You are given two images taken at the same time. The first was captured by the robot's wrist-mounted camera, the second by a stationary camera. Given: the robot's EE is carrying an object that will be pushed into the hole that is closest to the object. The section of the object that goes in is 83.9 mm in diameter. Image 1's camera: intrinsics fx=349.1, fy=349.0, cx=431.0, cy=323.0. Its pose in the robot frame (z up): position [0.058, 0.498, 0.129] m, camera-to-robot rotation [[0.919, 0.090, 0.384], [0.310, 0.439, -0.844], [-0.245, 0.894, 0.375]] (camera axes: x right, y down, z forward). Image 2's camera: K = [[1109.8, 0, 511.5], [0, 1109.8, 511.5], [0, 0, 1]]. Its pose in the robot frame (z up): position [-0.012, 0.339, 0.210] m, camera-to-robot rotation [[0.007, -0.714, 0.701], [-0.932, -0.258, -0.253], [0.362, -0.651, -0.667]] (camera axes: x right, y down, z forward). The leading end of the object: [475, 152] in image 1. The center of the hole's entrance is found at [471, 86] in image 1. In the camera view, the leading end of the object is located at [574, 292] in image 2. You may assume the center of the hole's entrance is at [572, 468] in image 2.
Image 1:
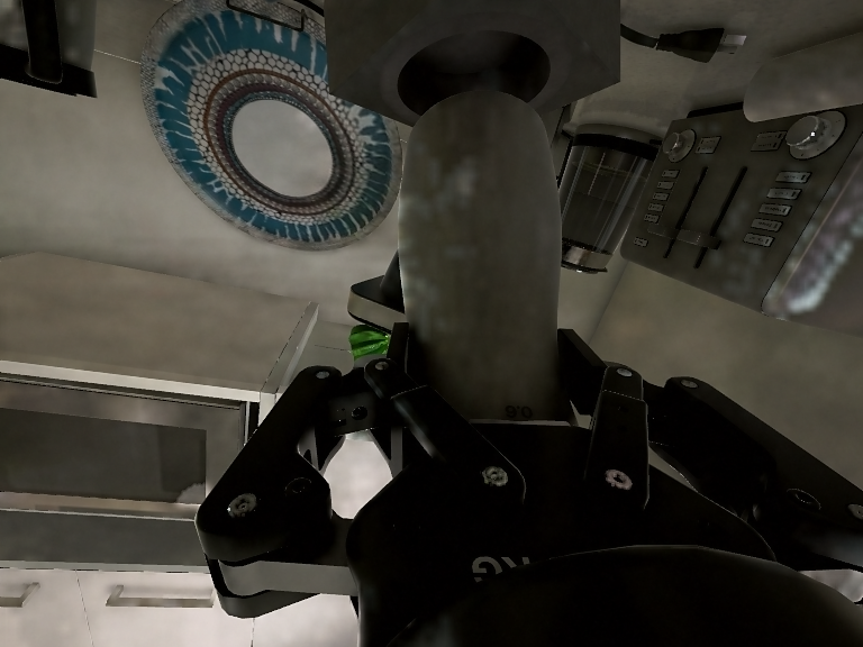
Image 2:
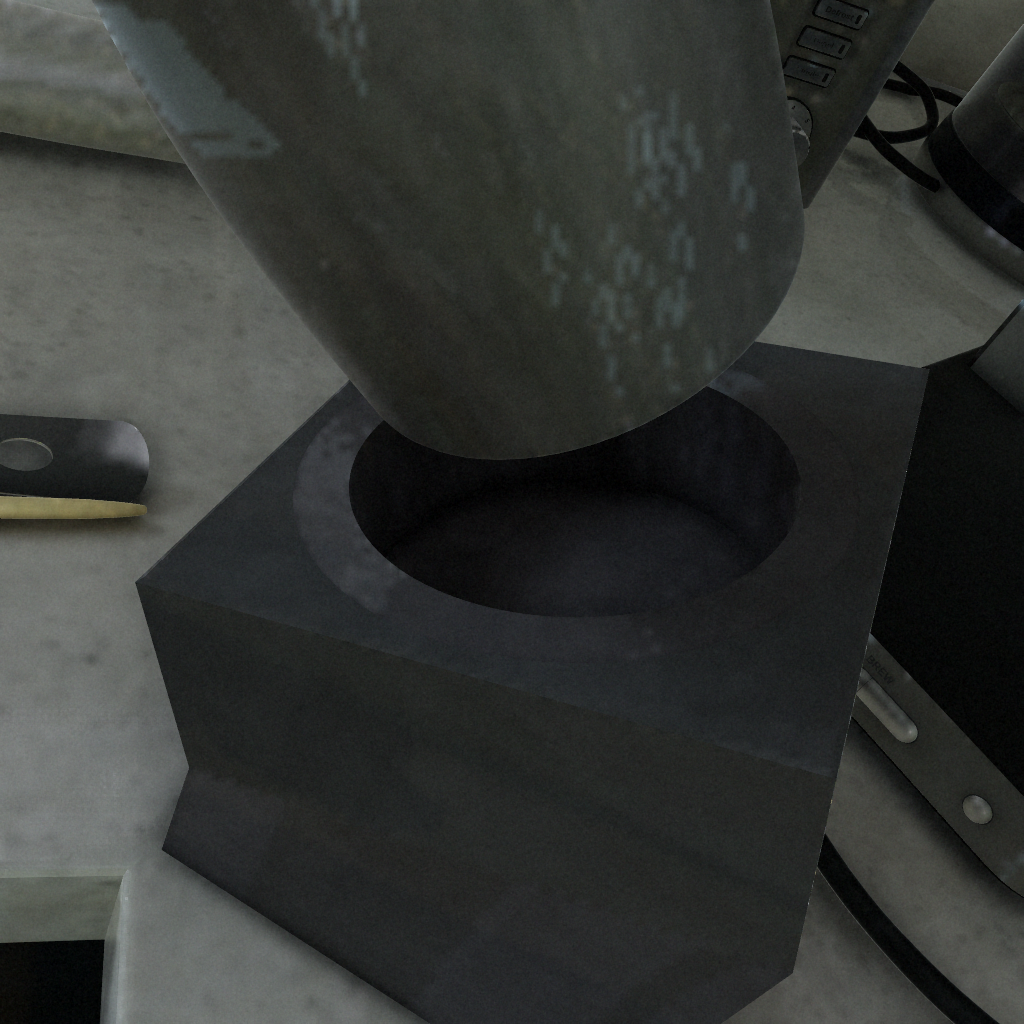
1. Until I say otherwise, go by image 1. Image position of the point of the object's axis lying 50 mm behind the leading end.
[476, 224]

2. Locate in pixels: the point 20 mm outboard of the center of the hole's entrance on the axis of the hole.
[473, 122]

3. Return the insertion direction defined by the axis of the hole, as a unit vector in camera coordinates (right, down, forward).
[-0.04, -1.00, -0.08]

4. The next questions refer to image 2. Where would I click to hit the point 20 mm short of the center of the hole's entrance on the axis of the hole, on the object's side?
[573, 377]

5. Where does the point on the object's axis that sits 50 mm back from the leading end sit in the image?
[455, 30]

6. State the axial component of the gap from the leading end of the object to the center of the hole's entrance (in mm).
36.4 mm

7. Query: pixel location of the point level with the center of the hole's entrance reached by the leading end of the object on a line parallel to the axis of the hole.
[572, 466]

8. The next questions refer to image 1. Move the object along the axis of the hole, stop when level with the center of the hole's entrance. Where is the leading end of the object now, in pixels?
[472, 86]

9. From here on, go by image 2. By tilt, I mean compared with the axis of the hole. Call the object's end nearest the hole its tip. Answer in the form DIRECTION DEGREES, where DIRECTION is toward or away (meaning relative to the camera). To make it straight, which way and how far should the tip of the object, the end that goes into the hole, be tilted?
toward 14

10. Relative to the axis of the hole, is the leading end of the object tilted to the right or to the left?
Right

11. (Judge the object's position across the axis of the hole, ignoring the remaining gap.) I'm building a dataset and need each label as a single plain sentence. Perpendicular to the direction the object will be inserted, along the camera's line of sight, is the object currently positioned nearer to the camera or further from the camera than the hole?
It is positioned further from the camera.

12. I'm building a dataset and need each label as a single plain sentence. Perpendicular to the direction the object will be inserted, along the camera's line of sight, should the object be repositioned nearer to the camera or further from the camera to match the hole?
It should be repositioned nearer to the camera.

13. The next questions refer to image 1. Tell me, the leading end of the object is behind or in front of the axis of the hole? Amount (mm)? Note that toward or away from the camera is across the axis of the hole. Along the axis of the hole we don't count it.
Behind, 0.4 mm

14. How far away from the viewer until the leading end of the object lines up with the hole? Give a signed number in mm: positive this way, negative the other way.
-0.4
